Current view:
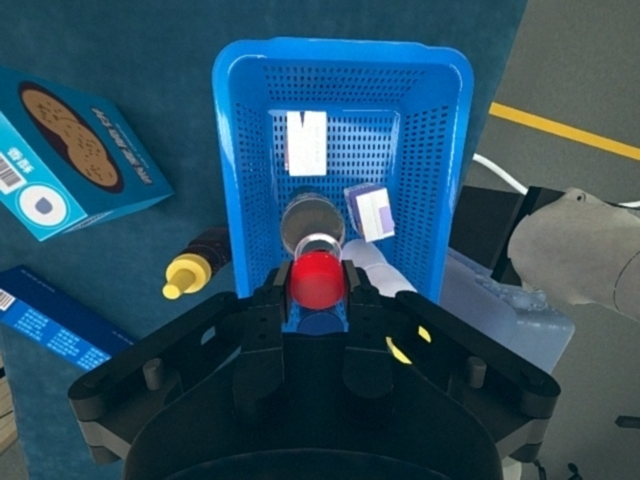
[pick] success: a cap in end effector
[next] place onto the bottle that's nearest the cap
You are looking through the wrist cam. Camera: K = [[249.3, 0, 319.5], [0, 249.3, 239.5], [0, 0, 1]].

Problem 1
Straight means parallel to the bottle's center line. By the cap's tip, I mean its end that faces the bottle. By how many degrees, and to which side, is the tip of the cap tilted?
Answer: 7° to the right
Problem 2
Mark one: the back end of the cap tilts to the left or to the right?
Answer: left
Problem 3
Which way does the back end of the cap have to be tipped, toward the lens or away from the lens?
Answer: Toward the lens
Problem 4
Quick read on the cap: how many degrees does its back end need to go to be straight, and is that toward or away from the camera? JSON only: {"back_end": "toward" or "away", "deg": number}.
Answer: {"back_end": "toward", "deg": 14}
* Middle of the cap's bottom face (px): (317, 272)
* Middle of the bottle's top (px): (320, 265)
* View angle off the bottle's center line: 24 deg
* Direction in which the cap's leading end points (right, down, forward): [-0.01, -0.54, 0.84]
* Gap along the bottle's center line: 9.1 mm
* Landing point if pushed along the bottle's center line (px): (316, 265)
